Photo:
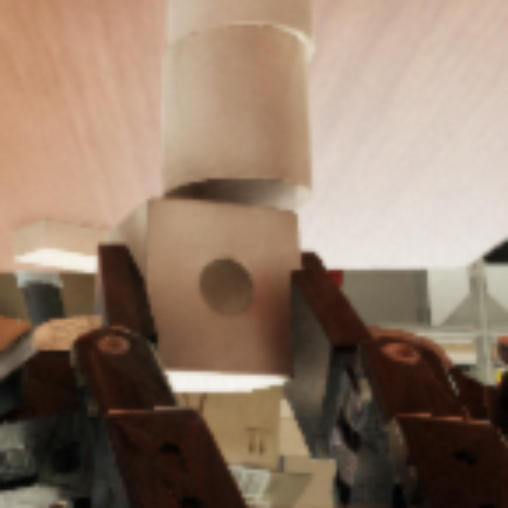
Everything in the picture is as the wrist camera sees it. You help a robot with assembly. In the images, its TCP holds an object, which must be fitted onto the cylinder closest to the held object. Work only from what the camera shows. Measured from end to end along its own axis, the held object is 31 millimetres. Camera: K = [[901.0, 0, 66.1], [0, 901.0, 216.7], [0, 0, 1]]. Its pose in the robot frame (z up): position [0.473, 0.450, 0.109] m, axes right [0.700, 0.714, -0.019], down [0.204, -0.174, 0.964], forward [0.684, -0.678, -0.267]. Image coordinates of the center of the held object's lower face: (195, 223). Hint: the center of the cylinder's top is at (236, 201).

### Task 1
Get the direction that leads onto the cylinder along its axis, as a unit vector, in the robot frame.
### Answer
[0.00, 0.00, -1.00]
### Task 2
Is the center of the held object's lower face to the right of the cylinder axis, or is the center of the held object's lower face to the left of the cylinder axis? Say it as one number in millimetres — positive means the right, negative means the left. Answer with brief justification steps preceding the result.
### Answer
Leading end at (195, 223), cylinder at (236, 201)
Gap along the axis ≈ 4.1 mm
Pushed straight on, it lands at (194, 202)
Its miss has a component of 41.4 px to the left
Scale that way ≈ 5.28 px/mm
Offset = 41.4 / 5.28 = 7.8 mm
Answer: -7.8
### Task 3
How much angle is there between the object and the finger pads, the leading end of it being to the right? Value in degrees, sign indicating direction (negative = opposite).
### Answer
0
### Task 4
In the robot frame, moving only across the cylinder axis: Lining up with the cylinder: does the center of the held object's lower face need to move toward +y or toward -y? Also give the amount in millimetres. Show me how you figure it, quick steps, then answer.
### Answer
Move to the right ≈ 7.8 mm, along [0.57, 0.82, 0.00]
Move away from the viewer ≈ -0.3 mm, along [0.82, -0.57, 0.00]
y: 7.8 × 0.82 + -0.3 × -0.57 = 6.6 mm
Answer: +y, 6.6 mm
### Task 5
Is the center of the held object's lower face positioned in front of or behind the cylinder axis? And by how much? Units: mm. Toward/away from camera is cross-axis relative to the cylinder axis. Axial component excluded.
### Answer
Unclear from this view: probably between 7.0 mm in front and 4.0 mm behind. I'd look again from closer, or from another side.
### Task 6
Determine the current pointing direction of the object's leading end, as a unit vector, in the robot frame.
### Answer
[0.02, -0.01, -1.00]
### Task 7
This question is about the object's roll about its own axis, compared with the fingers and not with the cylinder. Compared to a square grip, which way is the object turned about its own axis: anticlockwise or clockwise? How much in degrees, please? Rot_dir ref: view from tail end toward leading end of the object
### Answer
Clockwise, 11°
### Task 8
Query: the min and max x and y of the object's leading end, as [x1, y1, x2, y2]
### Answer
[102, 193, 300, 247]
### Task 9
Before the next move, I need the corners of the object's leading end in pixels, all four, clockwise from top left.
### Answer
(102, 235), (146, 193), (300, 209), (235, 247)
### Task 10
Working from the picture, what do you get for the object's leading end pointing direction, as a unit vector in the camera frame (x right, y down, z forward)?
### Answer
[0.03, -0.96, 0.28]
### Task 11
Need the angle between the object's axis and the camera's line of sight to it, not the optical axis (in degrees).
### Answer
74°
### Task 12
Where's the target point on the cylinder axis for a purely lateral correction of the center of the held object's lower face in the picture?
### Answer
(236, 221)
